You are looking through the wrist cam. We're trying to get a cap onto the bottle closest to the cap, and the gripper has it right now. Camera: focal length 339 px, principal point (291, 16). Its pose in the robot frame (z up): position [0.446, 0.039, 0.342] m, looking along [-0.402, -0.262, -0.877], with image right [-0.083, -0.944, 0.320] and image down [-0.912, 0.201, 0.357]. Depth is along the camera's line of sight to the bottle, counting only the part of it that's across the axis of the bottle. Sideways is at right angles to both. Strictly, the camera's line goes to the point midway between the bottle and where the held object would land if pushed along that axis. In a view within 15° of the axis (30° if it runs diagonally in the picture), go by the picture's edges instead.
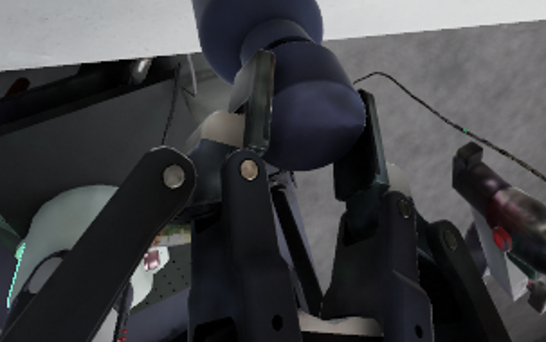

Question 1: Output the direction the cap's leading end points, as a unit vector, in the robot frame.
[0.03, -0.15, -0.99]

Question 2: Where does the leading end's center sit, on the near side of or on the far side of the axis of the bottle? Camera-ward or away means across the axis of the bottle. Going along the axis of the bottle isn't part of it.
near side

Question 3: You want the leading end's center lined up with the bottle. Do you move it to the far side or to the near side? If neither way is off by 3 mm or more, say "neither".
neither
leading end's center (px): (295, 84)
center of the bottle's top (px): (288, 72)
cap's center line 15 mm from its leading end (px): (302, 106)
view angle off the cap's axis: 37°
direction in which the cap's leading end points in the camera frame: [-0.18, -0.41, 0.90]
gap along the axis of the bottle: 12.3 mm
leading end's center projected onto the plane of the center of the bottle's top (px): (286, 69)
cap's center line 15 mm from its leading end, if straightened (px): (308, 104)
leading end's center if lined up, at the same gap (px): (297, 86)
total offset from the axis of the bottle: 1.8 mm
